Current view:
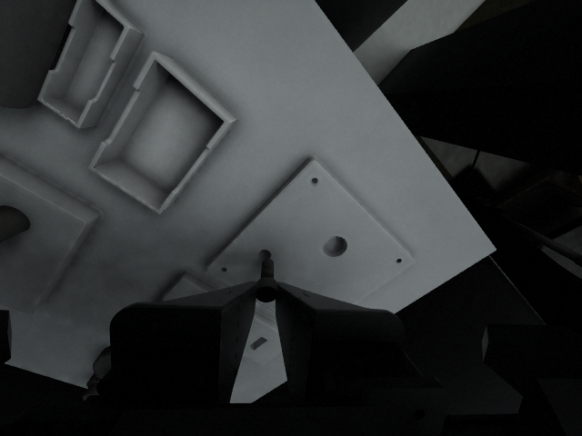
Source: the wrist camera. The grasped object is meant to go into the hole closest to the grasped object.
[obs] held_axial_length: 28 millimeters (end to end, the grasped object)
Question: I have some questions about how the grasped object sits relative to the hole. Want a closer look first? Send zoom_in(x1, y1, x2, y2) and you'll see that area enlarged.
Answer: zoom_in(220, 230, 320, 330)
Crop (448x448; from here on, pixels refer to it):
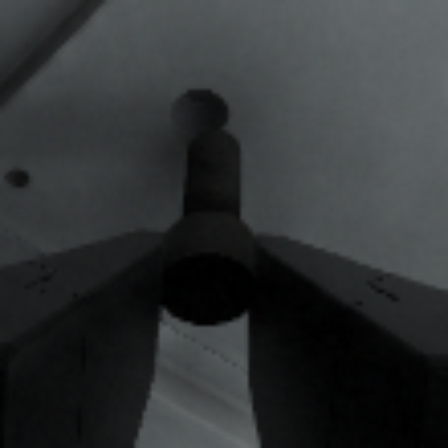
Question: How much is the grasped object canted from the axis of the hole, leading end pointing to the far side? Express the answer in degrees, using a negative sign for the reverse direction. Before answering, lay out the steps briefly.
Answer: If it were straight, the grasped object would be seen about 40° from end-on
It's seen about 38° from end-on
Its back end leans 40 - 38 = 2° to the near side, so its leading end points to the far side
Final answer: 2
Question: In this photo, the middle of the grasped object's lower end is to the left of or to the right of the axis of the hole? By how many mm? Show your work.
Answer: Leading end at (214, 151), hole at (199, 114)
Gap along the axis ≈ 5.5 mm
Pushed straight in, it lands at (216, 128)
Its miss has a component of 17.9 px right
Scale that way ≈ 6.41 px/mm
Offset = 17.9 / 6.41 = 2.8 mm
Final answer: 2.8 mm right
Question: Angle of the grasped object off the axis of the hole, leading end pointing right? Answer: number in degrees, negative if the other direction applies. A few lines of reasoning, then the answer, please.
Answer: Leading end at (214, 151)
20 mm back along its center line: (209, 245)
If it were straight, that would be at (207, 247)
The difference has a component of 1.7 px right
At about 7.46 px/mm, that's 1.7 / 7.46 = 0.2 mm
Its back end leans asin(0.2 / 20) = 1° that way, so its leading end points left
Final answer: -1
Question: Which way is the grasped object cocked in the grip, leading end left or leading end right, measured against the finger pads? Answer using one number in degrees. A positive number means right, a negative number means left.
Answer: 0
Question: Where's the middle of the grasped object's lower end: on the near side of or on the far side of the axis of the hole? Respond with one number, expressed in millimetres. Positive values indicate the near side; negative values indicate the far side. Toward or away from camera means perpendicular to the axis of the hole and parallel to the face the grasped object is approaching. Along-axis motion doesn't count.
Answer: -2.6
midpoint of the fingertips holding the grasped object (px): (217, 259)
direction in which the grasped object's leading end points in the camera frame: [-0.06, -0.44, 0.89]
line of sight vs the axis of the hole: 38°
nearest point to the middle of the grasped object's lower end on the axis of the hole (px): (197, 136)
